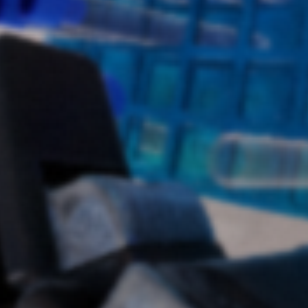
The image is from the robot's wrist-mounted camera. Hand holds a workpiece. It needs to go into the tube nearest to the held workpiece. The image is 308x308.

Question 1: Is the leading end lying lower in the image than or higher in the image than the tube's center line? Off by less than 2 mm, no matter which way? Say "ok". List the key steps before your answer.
Leading end at (106, 98), tube at (227, 159)
Gap along the axis ≈ 34.7 mm
Pushed straight in, it lands at (221, 118)
Its miss has a component of 40.8 px up in the image
Scale that way ≈ 4.46 px/mm
Offset = 40.8 / 4.46 = 9.1 mm
Final answer: Higher

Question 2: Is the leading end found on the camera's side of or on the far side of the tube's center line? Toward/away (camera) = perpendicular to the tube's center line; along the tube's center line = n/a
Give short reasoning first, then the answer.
Leading end at (106, 98), tube at (227, 159)
Gap along the axis ≈ 34.7 mm
Pushed straight in, it lands at (221, 118)
Its miss has a component of 11.4 px away from the camera
Scale that way ≈ 3.62 px/mm
Offset = 11.4 / 3.62 = 3.1 mm
Final answer: Far side
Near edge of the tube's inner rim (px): (245, 162)
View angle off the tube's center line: 37°
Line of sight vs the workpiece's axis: 41°
